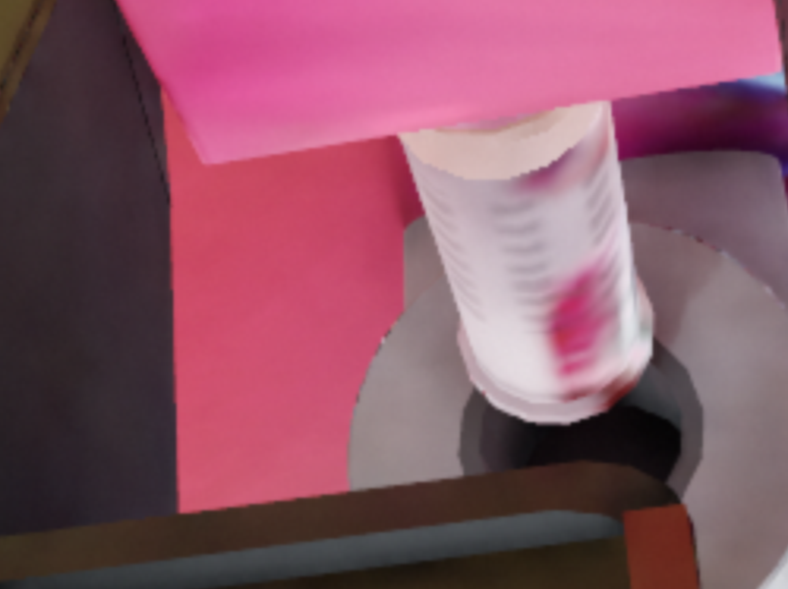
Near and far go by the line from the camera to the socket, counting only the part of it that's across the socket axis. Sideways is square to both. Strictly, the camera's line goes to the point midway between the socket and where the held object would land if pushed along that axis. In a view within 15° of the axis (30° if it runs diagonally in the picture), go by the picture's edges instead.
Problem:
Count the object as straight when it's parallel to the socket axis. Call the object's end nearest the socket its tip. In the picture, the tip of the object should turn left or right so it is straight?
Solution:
right
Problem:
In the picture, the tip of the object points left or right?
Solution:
left
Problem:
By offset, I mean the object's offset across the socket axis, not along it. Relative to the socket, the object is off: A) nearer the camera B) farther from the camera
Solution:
B
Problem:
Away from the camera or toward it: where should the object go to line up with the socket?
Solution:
Toward it
